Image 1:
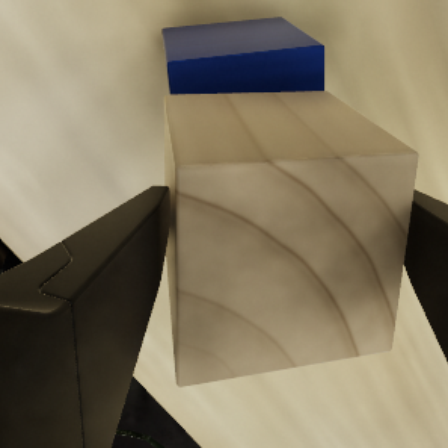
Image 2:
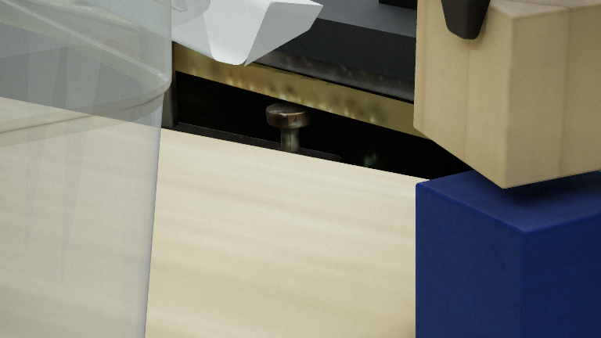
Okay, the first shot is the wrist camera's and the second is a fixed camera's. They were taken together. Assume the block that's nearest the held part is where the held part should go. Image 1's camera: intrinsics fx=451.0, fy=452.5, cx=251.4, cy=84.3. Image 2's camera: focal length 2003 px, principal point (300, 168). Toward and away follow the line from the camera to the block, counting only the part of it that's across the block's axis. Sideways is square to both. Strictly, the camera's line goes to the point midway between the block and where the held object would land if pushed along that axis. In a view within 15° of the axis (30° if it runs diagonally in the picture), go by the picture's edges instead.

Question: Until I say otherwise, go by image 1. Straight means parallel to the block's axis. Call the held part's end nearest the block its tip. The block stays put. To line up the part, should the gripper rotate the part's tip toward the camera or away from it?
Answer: Rotate the tip 3.9° toward the camera.

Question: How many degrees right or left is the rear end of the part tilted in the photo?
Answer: 2.4° right.

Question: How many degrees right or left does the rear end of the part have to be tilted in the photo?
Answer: 2.4° left.

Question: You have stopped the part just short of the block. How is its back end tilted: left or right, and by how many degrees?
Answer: Right, 2.4°

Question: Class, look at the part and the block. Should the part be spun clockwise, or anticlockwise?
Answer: anticlockwise

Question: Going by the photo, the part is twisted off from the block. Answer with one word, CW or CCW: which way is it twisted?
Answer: CW

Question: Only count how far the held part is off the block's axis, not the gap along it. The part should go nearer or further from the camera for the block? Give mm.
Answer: Nearer, 7.3 mm.

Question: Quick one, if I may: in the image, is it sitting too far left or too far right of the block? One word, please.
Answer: left
